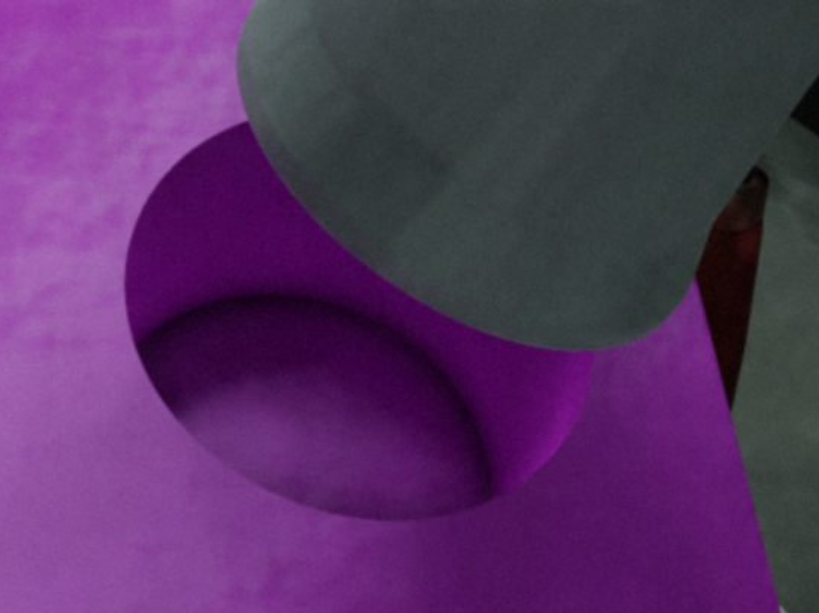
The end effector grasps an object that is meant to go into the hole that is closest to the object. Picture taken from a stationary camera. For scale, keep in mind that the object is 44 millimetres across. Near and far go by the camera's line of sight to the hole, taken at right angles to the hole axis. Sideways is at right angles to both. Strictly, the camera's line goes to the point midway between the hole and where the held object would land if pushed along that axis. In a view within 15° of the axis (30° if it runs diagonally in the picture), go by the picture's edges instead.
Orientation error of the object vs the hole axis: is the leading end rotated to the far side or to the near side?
Near side

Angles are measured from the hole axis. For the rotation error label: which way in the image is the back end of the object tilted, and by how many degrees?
Right, 9.0°

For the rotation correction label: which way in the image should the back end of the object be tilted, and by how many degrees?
Left, 9.0°

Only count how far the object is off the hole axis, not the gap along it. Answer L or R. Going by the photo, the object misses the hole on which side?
R

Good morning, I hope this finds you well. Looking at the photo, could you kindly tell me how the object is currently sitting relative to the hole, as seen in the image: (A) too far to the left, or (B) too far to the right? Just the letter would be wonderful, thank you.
B

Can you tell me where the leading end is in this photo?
[463, 162]

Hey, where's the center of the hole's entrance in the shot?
[365, 303]

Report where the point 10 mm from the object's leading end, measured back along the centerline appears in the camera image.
[524, 74]

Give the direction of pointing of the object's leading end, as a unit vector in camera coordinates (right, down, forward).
[-0.45, 0.57, 0.68]

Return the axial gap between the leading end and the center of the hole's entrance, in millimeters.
24.9 mm

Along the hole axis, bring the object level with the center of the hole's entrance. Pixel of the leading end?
[392, 317]

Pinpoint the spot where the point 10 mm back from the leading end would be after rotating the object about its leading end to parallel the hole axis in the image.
[497, 87]
